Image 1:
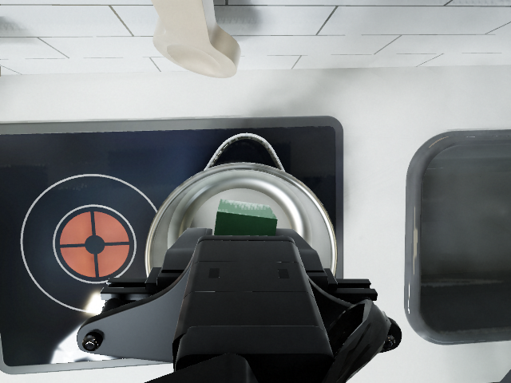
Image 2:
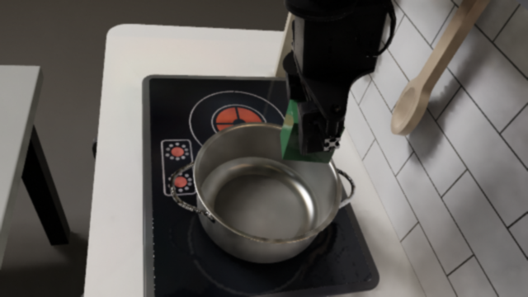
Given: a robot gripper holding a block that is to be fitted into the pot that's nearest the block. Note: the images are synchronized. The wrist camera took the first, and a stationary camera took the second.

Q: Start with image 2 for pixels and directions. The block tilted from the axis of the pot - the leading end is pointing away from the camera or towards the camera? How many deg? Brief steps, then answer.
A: Leading end at (304, 148)
10 mm back along its center line: (307, 139)
If it were straight, that would be at (307, 140)
The difference has a component of 0.1 px away from the camera
At about 0.91 px/mm, that's 0.1 / 0.91 = 0.1 mm
Its back end leans asin(0.1 / 10) = 1° that way, so its leading end points towards the camera
Final answer: Towards, 1°
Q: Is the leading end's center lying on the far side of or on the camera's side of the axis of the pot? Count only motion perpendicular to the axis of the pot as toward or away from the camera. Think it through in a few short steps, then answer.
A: Image 2: leading end at (304, 148), pot at (269, 174)
Image 1: leading end at (240, 235), pot at (243, 259)
Let g be the gap along the axis, d the offset away from image 2's camera, and s the offset to the right in image 2
s ≈ 18.8 mm
In image 2 it looks 27.3 mm out along the axis: 0.64 g + 0.77 d - 0.04 s = 27.3
In image 1 it looks -13.0 mm out along the axis: 0.3 g - 0.53 d - 0.79 s = -13.0
Solving: g = 28.6 mm, d = 12.7 mm
Final answer: Far side
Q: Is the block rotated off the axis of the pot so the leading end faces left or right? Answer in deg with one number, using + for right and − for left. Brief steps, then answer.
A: Leading end at (304, 148)
10 mm back along its center line: (307, 139)
If it were straight, that would be at (307, 140)
The difference has a component of 0.2 px left
At about 1.33 px/mm, that's 0.2 / 1.33 = 0.2 mm
Its back end leans asin(0.2 / 10) = 1° that way, so its leading end points right
Final answer: 1
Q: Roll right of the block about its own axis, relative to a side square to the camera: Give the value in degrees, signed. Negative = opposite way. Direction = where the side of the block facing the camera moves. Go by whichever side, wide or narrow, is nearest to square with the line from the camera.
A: 21
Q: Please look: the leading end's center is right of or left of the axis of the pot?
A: Right
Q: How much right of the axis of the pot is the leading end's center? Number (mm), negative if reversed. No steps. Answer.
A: 18.8
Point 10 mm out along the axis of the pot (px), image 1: (243, 264)
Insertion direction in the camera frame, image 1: [-0.08, -0.10, 0.99]
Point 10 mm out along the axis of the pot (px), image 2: (271, 167)
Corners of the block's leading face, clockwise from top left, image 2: (280, 134), (324, 138), (329, 163), (282, 159)
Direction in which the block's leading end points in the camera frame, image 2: [-0.17, 0.67, 0.72]
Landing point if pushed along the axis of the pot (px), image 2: (295, 171)
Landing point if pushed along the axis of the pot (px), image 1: (238, 224)
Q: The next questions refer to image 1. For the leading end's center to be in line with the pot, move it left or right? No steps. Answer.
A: Right
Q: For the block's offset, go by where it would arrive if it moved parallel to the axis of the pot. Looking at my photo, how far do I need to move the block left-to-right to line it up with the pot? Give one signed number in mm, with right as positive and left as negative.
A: +2.6 mm
